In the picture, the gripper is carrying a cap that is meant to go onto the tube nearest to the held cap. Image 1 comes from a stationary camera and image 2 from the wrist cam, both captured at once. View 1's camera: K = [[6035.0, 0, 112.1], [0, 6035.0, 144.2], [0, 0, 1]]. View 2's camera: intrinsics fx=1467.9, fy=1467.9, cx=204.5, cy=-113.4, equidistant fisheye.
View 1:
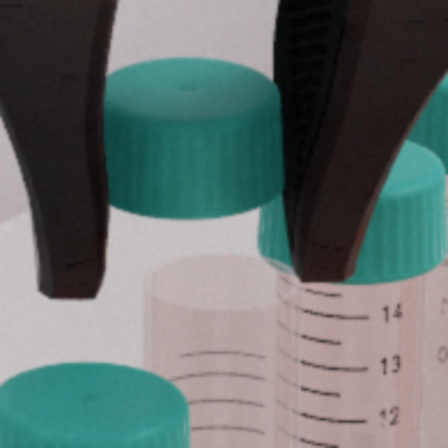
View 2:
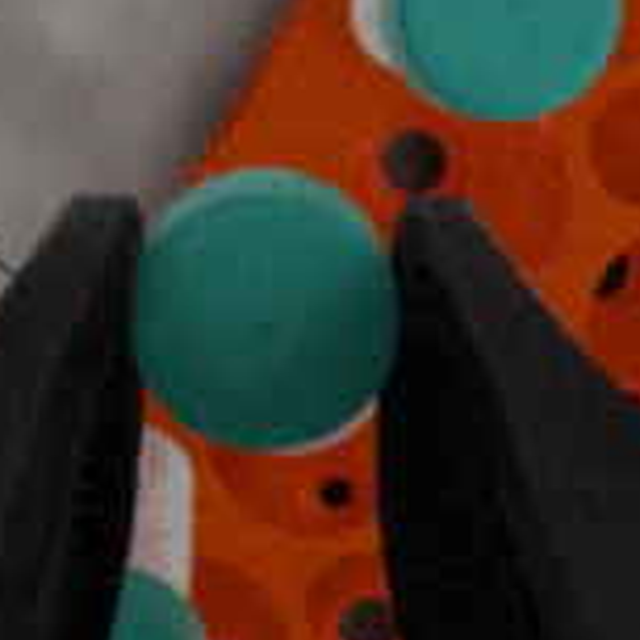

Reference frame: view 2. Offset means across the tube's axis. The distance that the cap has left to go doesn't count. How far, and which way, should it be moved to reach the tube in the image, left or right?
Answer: 3.0 mm right

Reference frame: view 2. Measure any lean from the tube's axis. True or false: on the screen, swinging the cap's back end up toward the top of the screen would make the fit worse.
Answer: False

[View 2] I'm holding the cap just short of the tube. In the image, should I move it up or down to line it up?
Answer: down

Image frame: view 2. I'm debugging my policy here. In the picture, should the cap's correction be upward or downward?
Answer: Downward
